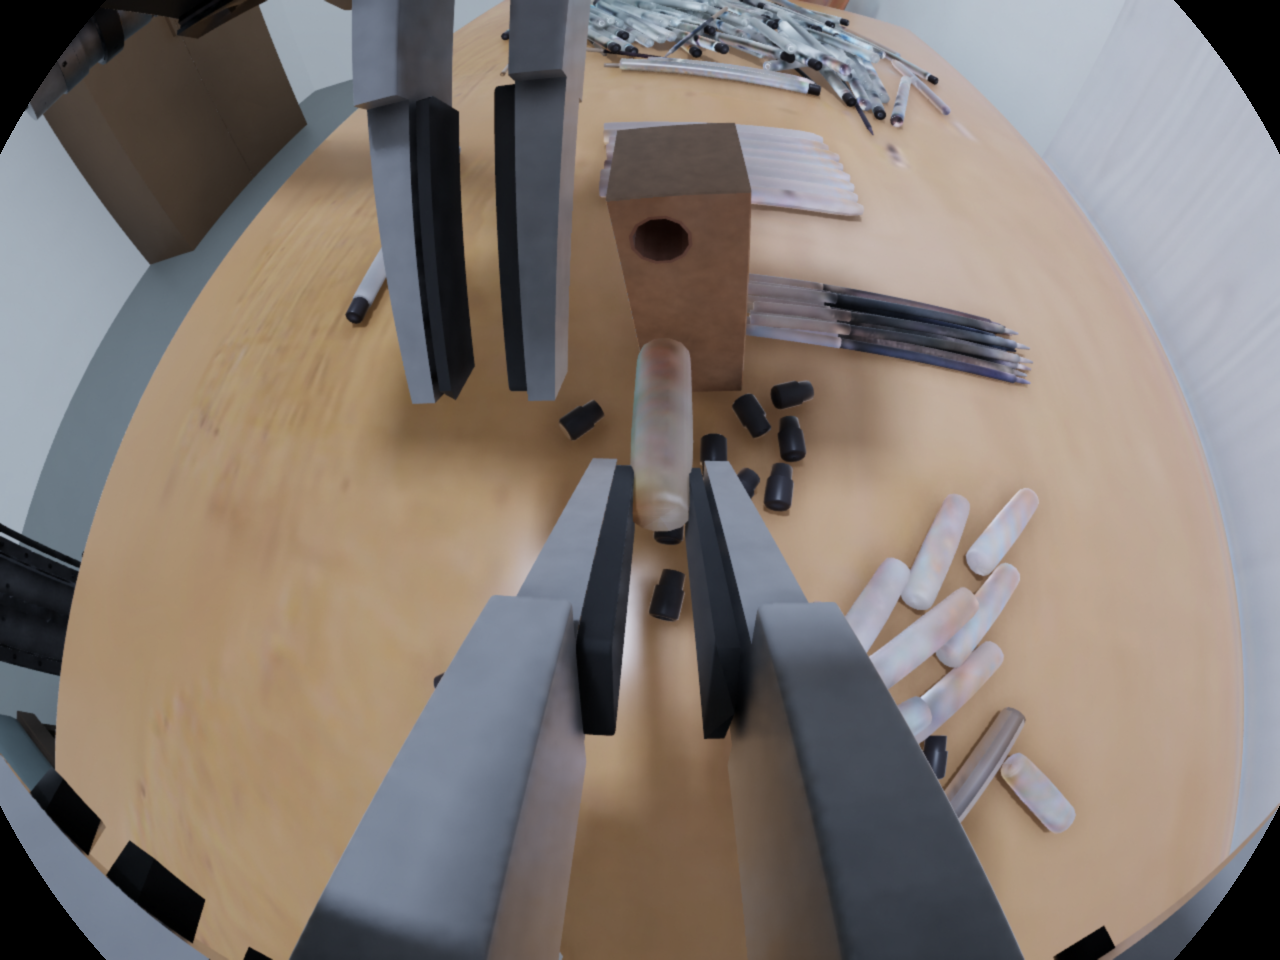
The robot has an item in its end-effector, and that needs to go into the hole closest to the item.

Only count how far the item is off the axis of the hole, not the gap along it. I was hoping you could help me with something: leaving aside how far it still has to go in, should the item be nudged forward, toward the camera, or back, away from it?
forward
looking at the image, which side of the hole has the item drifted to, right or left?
right
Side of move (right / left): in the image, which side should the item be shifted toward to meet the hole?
Left
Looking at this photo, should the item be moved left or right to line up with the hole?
It should be moved left.
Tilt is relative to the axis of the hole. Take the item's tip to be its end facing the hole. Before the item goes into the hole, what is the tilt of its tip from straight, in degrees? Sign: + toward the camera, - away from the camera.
-12°
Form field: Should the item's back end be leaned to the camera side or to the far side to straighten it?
The back end should be leaned 12° to the far side.
